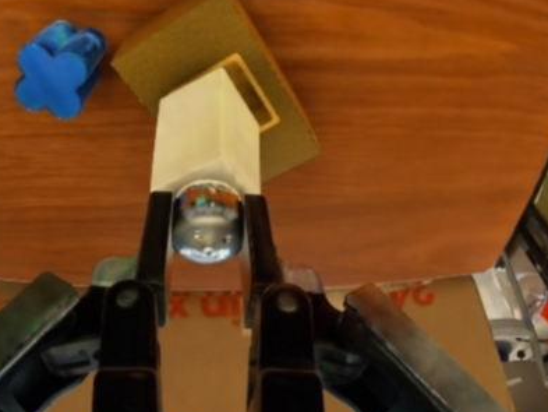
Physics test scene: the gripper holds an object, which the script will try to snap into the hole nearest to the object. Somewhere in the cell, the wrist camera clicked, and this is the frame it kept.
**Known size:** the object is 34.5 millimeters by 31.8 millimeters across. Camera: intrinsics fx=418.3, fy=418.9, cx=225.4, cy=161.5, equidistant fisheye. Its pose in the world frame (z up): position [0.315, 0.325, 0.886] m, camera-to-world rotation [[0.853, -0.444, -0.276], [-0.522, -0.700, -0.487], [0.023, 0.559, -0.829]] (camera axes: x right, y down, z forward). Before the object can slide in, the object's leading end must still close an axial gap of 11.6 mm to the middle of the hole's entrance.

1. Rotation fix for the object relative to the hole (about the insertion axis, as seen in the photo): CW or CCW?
CCW
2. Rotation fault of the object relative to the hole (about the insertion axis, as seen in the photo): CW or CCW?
CW
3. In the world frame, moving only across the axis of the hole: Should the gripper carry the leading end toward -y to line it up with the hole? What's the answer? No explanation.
yes
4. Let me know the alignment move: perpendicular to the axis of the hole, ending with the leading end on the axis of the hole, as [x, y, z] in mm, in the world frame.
[3.8, -6.7, 0.0]
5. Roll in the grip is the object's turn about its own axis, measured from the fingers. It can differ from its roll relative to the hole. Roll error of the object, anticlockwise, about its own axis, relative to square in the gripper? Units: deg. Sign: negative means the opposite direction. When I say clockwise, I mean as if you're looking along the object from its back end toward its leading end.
34
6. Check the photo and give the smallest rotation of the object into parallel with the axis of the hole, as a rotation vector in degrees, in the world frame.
[-3, 2, 0]
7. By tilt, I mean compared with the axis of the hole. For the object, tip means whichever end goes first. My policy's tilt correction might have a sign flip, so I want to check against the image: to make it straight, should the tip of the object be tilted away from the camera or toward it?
The tip should be tilted away from the camera.
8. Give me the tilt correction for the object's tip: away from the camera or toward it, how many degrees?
Away from the camera, 4°
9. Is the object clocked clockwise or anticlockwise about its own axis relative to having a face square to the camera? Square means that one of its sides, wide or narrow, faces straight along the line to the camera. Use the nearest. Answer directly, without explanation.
anticlockwise
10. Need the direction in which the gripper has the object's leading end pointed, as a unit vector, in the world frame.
[0.04, 0.05, -1.00]
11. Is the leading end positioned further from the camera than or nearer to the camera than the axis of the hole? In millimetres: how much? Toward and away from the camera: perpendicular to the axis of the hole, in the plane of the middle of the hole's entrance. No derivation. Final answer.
3.7 mm nearer
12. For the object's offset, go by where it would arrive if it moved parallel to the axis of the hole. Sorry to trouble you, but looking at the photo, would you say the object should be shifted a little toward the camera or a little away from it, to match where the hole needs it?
away
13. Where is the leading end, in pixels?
(210, 112)
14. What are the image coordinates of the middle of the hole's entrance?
(225, 107)
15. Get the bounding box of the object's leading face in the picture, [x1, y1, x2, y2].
[158, 64, 260, 153]
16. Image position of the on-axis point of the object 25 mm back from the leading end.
(209, 145)
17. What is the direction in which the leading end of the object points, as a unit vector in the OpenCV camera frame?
[-0.02, -0.61, 0.79]
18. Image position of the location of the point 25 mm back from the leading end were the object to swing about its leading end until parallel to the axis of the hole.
(209, 141)
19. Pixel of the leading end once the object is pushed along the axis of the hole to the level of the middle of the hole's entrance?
(210, 100)
